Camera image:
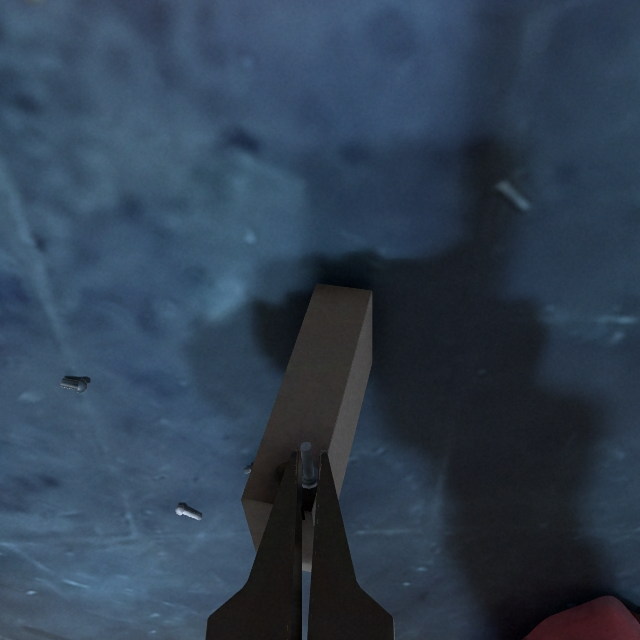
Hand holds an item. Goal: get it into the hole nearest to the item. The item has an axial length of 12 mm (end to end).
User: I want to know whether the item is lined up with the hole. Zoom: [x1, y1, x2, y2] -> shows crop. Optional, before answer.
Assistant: [230, 400, 370, 540]
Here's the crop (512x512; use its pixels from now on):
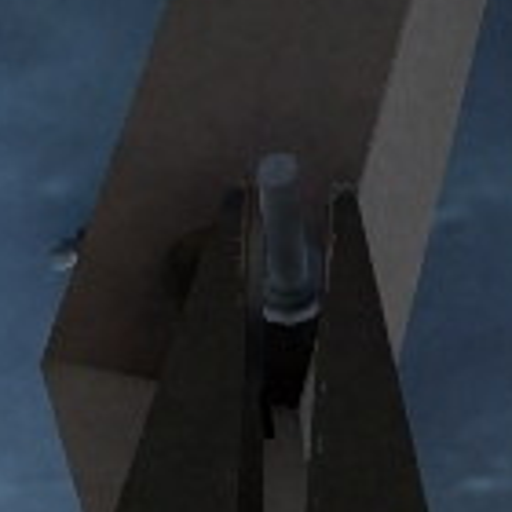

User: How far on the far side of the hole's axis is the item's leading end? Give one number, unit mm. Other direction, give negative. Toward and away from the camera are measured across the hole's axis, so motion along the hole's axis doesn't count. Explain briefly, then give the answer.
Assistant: Leading end at (292, 301), hole at (213, 272)
Gap along the axis ≈ 0.8 mm
Pushed straight in, it lands at (293, 309)
Its miss has a component of 49.4 px toward the camera
Scale that way ≈ 16.23 px/mm
Offset = 49.4 / 16.23 = 3.0 mm
So: -3.0

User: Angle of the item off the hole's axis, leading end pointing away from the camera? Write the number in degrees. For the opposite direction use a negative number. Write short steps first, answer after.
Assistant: Leading end at (292, 301)
10 mm back along its center line: (279, 186)
If it were straight, that would be at (279, 203)
The difference has a component of 17.2 px away from the camera
At about 16.82 px/mm, that's 17.2 / 16.82 = 1.0 mm
Its back end leans asin(1.0 / 10) = 6° that way, so its leading end points toward the camera
So: -6

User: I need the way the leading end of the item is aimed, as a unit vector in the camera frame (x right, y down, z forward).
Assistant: [0.06, 0.75, 0.66]

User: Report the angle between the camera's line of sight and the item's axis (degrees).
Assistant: 36°

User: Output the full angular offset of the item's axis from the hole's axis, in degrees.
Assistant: 6°
